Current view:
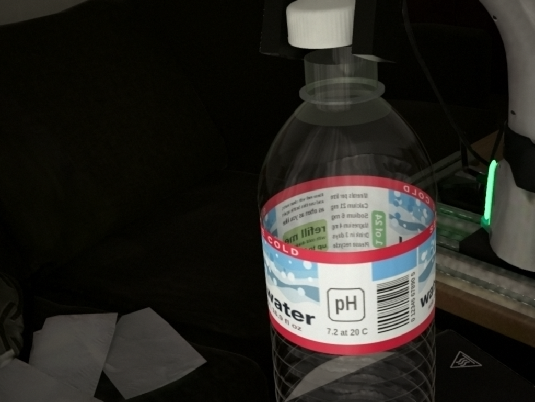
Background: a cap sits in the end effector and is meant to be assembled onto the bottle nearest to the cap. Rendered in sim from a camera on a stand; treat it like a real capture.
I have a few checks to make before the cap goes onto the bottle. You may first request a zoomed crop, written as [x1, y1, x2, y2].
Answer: [250, 0, 420, 170]
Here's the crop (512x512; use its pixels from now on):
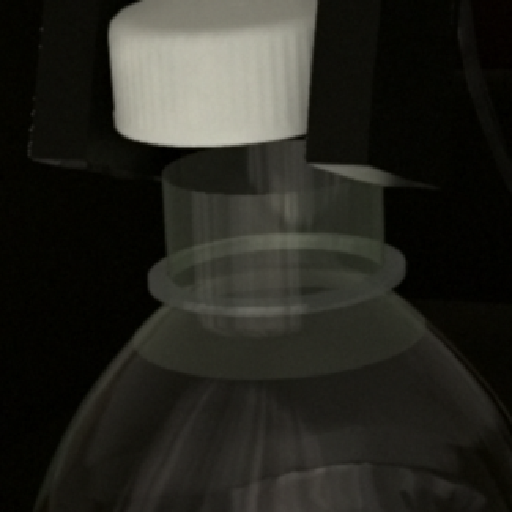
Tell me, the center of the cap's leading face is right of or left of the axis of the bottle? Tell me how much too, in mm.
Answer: left, 2.7 mm
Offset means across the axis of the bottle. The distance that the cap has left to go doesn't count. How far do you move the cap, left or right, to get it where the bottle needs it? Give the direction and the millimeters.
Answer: 2.7 mm right
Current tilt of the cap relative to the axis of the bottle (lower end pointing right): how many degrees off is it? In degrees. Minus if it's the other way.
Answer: +1.5
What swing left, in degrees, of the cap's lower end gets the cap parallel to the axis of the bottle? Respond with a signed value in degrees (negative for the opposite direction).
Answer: +1.5
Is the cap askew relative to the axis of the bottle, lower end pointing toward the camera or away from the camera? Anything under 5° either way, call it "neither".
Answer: neither
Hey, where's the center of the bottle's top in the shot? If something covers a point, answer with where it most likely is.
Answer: (276, 265)
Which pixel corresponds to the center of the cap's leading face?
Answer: (243, 110)
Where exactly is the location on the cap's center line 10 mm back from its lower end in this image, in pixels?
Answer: (235, 16)
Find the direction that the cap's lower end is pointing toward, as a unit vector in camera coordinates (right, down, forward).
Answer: [0.12, 0.89, 0.44]
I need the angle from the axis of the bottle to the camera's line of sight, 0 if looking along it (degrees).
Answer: 73.6°
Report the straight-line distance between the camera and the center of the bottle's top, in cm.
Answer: 25.2 cm
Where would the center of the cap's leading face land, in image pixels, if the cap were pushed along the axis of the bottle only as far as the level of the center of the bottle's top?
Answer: (251, 267)
